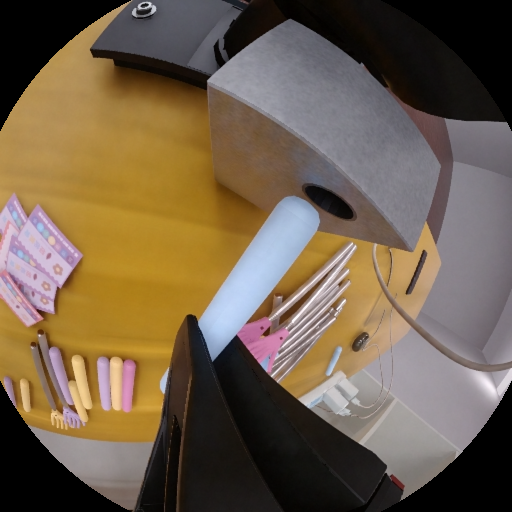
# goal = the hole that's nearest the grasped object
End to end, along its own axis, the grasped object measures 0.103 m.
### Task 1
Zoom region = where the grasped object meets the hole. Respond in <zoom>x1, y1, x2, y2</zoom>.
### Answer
<zoom>180, 80, 420, 320</zoom>
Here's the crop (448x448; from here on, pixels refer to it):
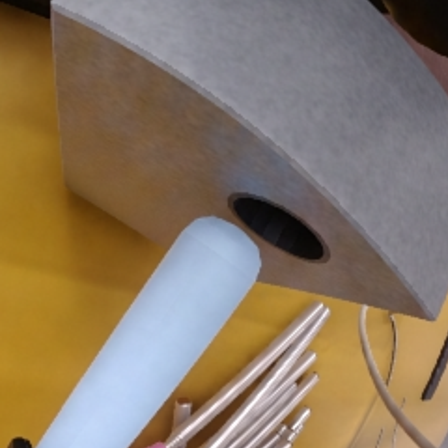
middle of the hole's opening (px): [278, 230]
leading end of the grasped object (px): [238, 229]
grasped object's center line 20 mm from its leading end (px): [163, 334]
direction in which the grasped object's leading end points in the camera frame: [0.56, -0.79, -0.24]
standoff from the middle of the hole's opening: 3.6 mm
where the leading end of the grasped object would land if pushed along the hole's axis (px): [249, 209]
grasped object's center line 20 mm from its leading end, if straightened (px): [169, 341]
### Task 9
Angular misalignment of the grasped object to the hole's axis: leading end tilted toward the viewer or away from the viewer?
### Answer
toward
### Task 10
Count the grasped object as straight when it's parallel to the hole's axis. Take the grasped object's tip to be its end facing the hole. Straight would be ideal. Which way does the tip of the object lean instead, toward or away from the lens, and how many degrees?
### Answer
Toward the lens, 9°
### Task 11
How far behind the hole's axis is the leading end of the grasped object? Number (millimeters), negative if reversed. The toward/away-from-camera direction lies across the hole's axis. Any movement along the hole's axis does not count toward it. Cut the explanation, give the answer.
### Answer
-1.1
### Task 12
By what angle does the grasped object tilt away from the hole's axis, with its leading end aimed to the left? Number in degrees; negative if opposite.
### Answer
-5
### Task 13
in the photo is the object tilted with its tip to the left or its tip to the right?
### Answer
right
